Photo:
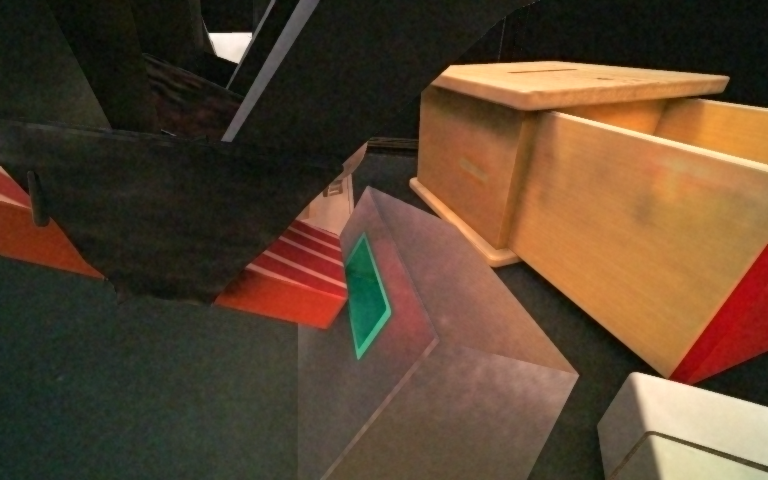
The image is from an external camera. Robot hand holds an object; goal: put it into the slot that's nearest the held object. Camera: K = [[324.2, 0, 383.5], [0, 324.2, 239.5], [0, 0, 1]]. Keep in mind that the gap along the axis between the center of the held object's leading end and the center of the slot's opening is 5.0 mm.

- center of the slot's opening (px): x=361, y=287
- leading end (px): x=335, y=278
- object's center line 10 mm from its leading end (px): x=296, y=266
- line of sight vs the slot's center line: 66°
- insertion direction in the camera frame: [0.84, 0.32, 0.43]
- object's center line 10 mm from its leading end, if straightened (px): x=296, y=266
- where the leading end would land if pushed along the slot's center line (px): x=352, y=283

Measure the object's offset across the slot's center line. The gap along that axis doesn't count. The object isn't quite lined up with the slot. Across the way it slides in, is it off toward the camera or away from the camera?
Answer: away

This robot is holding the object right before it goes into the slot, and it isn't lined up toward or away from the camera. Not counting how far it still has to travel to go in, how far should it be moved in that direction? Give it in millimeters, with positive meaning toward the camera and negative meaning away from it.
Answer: +6 mm

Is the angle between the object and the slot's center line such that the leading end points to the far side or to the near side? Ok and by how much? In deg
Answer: 0°

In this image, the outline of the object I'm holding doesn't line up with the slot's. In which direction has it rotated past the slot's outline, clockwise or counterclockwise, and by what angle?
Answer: Clockwise, 2°.

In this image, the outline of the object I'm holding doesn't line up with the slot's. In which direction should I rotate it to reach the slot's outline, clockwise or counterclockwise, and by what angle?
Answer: Counterclockwise, 2°.
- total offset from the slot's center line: 0.6 cm
